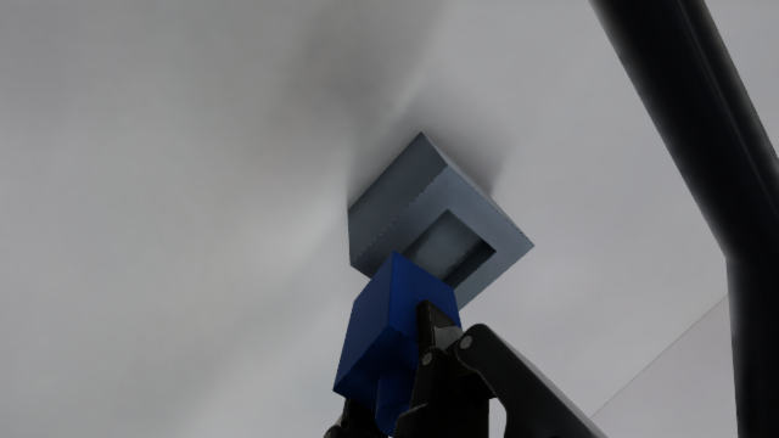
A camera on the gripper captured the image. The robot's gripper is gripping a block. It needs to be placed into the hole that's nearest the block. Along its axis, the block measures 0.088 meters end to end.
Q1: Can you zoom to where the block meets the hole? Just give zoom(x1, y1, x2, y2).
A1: zoom(230, 38, 630, 438)
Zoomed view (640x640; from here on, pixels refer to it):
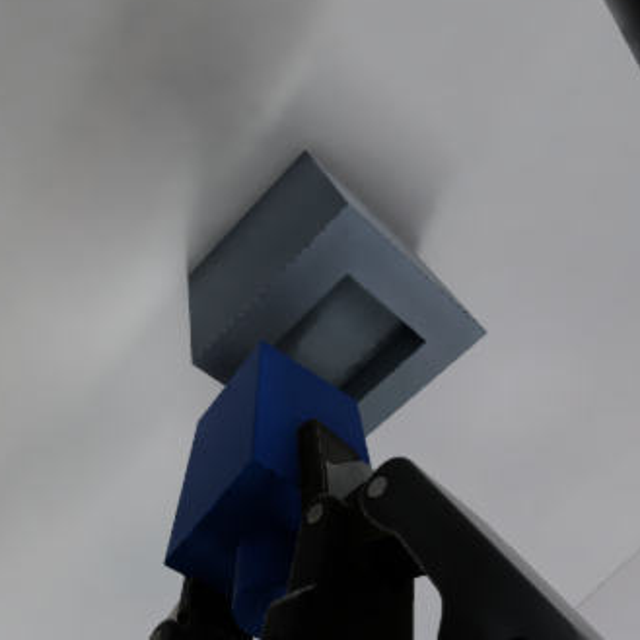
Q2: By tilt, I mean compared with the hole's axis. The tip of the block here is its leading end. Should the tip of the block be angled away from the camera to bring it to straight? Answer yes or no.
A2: no
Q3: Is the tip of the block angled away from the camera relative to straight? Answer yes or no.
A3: yes
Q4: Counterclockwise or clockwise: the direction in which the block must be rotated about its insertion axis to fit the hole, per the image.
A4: clockwise
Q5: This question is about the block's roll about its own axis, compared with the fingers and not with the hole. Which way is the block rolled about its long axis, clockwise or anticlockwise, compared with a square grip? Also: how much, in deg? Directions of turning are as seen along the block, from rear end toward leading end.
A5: 8° anticlockwise
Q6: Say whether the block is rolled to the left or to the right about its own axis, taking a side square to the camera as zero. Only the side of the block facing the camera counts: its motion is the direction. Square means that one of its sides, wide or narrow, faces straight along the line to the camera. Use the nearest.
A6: Right
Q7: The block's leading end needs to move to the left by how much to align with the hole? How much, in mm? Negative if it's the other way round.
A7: -33.8
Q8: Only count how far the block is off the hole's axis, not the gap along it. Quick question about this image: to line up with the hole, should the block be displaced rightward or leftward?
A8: It should be displaced rightward.
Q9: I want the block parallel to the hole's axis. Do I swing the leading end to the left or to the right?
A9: Left
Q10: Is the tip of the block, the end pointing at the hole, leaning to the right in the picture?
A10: Yes
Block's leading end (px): (276, 411)
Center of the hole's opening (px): (344, 350)
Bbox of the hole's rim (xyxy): [258, 273, 427, 417]
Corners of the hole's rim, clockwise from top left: (258, 359), (346, 273), (427, 341), (341, 417)
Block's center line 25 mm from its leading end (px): (275, 451)
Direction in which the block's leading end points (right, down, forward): [0.05, -0.36, 0.93]
